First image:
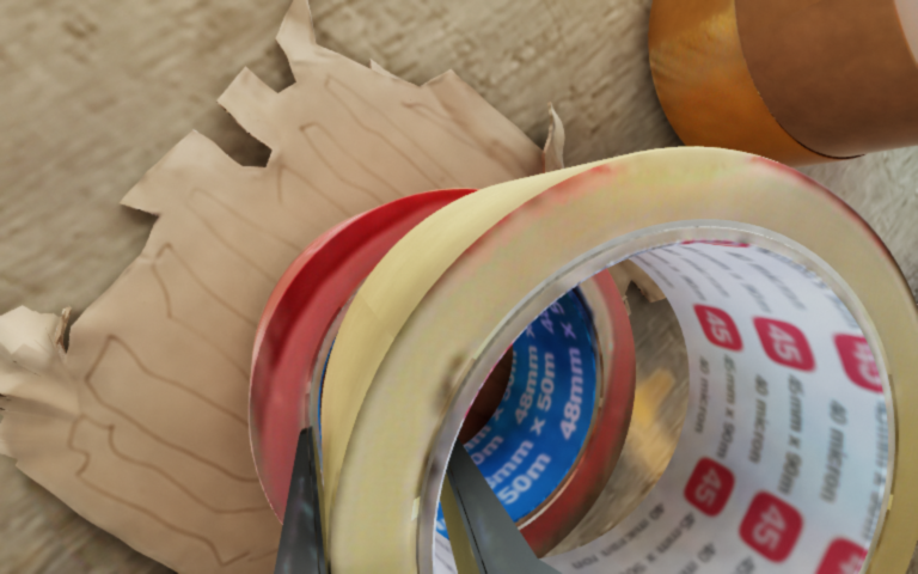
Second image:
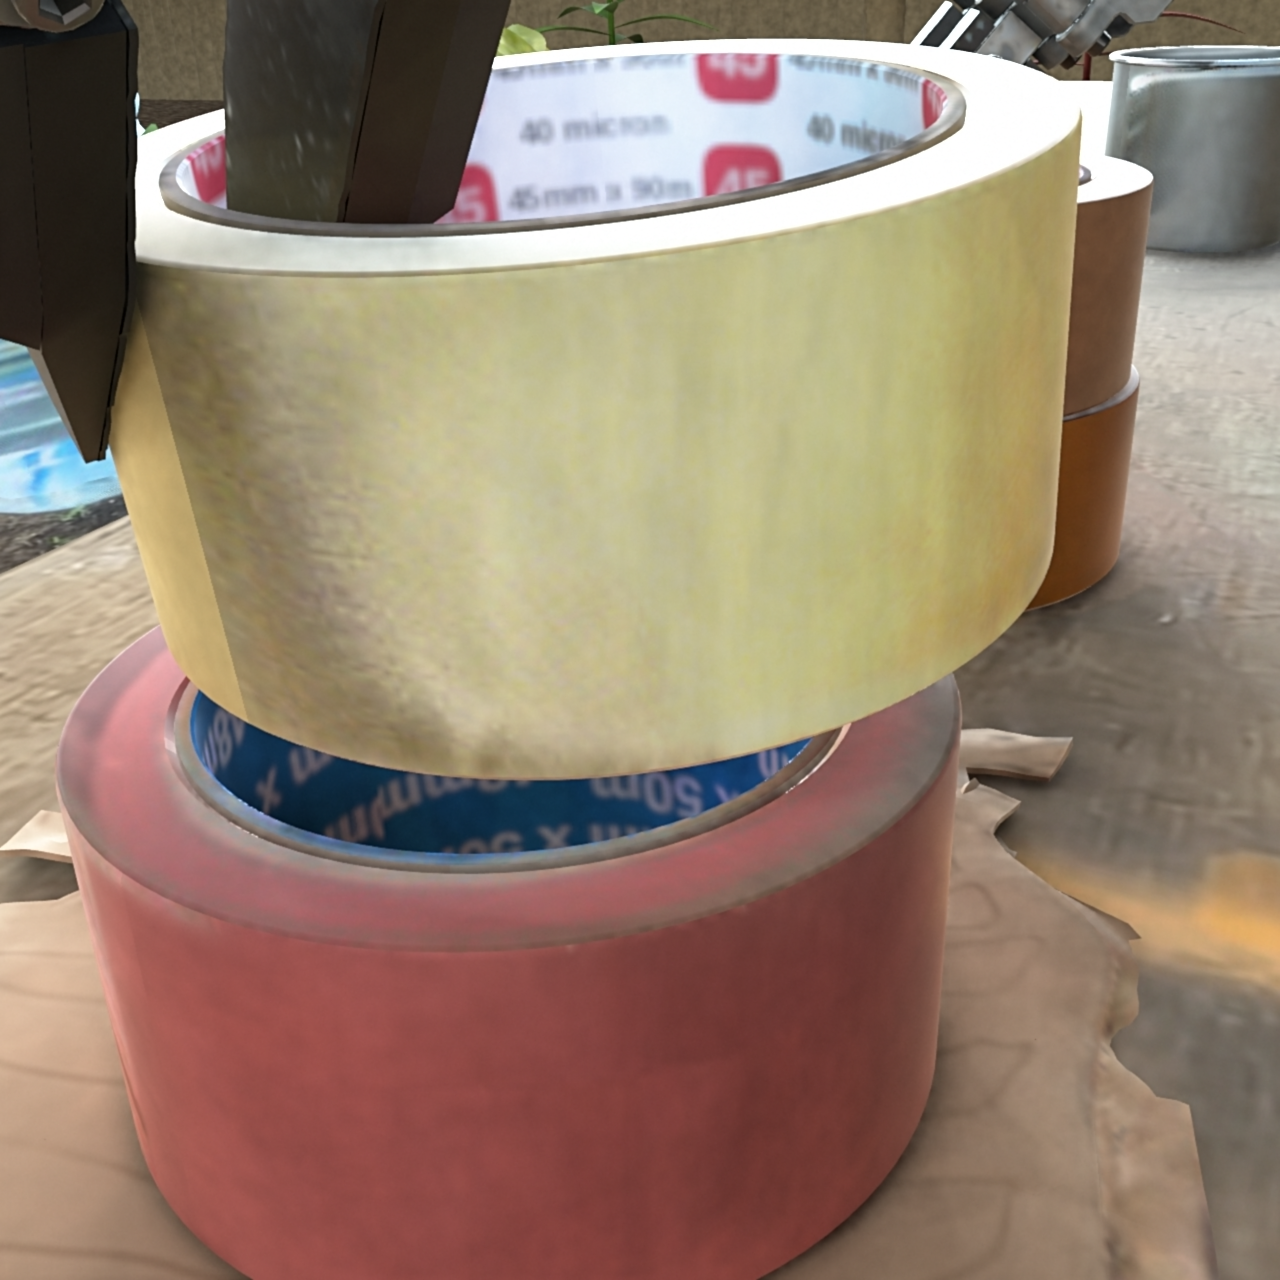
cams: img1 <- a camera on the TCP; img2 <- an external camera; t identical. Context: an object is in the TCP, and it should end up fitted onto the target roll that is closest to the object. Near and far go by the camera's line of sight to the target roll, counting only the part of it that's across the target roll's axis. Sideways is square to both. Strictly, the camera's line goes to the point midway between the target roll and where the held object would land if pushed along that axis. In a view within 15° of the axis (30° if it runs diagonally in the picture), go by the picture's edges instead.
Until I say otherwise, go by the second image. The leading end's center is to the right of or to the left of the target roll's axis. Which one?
right

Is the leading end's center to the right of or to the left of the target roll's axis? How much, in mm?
right, 11.3 mm

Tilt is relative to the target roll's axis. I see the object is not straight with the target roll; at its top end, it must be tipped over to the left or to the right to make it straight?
It must be tipped to the right.

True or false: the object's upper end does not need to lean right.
false

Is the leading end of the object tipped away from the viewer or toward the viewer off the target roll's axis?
away

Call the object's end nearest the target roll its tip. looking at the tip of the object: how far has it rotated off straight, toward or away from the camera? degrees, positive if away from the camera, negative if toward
+5°

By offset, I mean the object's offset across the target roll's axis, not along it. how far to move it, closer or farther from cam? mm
closer, 6.5 mm
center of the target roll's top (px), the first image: [471, 396]
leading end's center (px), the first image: [549, 402]
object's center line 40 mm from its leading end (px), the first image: [666, 488]
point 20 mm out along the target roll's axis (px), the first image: [508, 421]
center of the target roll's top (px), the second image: [515, 675]
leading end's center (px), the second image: [604, 528]
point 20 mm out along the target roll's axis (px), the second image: [503, 514]
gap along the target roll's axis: 15.2 mm
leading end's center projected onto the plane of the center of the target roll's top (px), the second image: [609, 646]
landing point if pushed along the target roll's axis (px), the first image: [518, 386]

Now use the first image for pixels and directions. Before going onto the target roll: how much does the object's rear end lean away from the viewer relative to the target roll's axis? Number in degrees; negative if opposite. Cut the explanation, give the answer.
-3

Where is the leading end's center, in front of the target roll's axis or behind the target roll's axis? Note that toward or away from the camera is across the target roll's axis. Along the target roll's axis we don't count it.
behind

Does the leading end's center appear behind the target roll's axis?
yes

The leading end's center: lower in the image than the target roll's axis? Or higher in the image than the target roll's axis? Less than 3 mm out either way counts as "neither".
higher

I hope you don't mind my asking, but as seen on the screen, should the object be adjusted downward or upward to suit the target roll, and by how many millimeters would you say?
Downward, 8.1 mm
